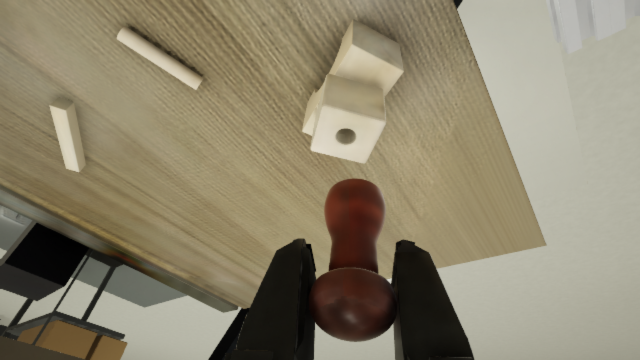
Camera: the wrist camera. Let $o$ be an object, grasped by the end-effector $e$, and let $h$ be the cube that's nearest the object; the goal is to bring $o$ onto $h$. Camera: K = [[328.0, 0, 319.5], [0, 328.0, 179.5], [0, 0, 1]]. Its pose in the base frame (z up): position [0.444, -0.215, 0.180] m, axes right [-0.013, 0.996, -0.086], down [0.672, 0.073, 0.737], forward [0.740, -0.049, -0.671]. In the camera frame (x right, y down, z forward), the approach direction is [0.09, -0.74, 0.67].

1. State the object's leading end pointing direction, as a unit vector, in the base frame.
[0.11, 0.01, -0.99]
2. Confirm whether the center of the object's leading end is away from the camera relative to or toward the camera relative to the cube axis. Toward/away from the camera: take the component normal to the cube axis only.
Away
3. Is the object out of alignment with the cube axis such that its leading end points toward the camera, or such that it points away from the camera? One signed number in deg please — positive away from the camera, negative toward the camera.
6
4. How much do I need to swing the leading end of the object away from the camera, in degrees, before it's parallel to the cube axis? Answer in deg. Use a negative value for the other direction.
-6
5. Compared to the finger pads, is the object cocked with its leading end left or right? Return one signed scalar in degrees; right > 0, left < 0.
2
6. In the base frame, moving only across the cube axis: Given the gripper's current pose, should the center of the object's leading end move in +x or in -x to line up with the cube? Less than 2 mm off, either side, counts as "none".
-x
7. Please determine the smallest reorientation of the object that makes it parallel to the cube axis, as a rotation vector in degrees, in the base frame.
[-1, 6, 0]
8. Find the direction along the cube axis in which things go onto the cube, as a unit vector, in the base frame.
[0.00, 0.00, -1.00]
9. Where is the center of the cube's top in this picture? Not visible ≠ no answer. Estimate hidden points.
[345, 137]
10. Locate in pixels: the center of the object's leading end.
[355, 198]
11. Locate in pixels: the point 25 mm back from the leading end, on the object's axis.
[353, 246]
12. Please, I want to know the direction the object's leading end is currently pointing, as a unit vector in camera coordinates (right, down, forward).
[0.10, -0.66, 0.75]
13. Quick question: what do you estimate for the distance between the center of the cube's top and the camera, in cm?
15.9 cm
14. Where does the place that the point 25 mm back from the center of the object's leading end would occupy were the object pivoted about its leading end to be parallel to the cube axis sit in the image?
[354, 251]
